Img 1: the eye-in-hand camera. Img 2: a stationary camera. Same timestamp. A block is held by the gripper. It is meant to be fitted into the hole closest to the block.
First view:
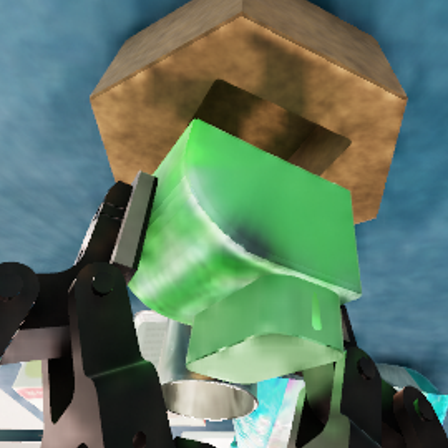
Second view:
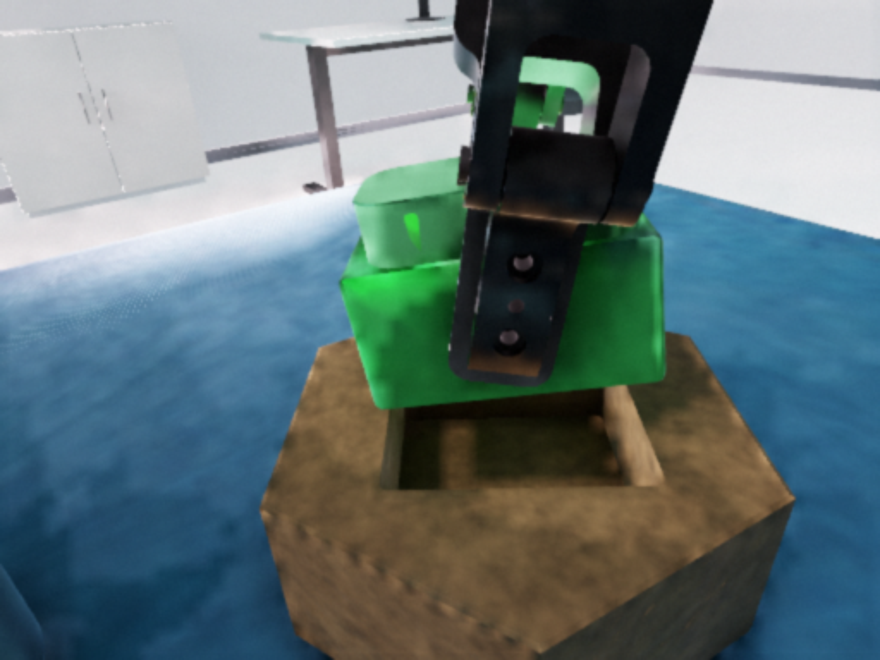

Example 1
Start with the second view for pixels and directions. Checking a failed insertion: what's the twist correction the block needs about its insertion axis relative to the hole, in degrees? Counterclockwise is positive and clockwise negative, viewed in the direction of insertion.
3°
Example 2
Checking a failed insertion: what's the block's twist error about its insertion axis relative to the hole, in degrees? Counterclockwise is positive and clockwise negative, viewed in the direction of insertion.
-3°
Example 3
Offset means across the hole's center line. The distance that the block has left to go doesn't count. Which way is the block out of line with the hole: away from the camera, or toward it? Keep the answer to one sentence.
It is out of line away from the camera.
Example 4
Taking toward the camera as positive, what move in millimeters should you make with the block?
6.7 mm
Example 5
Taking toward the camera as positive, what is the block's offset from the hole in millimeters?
-6.7 mm
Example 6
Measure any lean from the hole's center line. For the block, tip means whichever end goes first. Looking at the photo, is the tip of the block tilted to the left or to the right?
To the right.
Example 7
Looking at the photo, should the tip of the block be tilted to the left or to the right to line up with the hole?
To the left.
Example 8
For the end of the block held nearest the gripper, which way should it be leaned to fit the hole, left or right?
right
